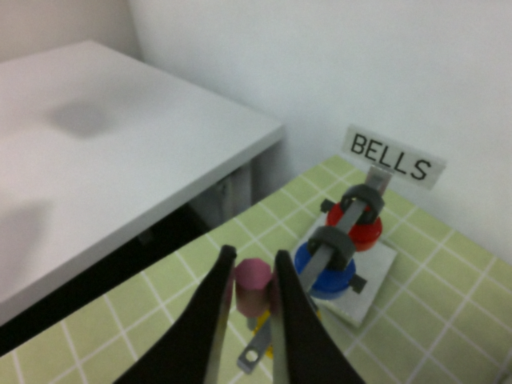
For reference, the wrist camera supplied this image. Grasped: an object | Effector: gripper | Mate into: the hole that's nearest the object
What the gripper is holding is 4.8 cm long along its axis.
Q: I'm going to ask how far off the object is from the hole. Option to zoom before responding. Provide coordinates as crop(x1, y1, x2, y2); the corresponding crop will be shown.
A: crop(200, 284, 300, 384)
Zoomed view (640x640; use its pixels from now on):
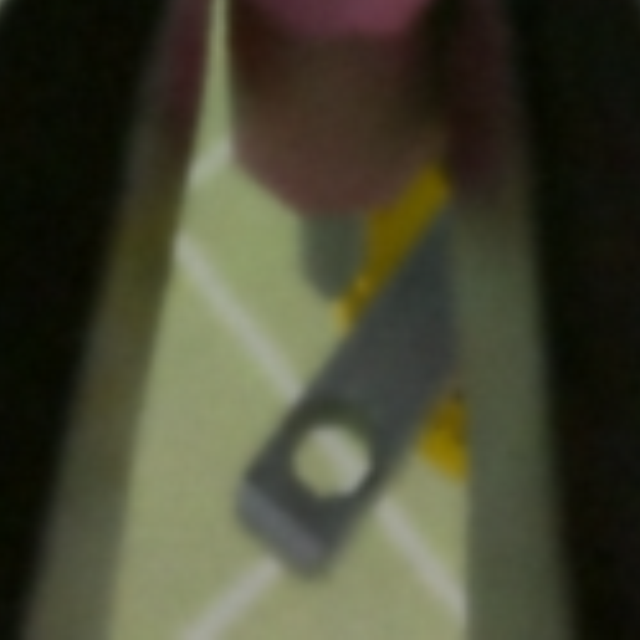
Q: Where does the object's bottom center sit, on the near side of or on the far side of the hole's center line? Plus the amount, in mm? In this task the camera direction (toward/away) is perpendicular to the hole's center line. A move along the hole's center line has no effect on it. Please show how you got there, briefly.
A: Bottom at [331, 290], hole at [332, 447]
Gap along the axis ≈ 9.1 mm
Pushed straight in, it lands at [330, 328]
Its miss has a component of 119.0 px to the far side
Scale that way ≈ 13.31 px/mm
Offset = 119.0 / 13.31 = 8.9 mm
Answer: Far side, 8.9 mm
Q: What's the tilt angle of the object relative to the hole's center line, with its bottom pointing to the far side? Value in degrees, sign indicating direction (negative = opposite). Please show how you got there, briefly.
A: If it were straight, the object would be seen about 18° from end-on
It's seen about 26° from end-on
Its top leans 26 - 18 = 8° to the far side, so its bottom points to the near side
Answer: -8
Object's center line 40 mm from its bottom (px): [338, 0]
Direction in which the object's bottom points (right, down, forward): [-0.02, 0.77, 0.63]
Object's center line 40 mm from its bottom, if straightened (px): [335, 72]
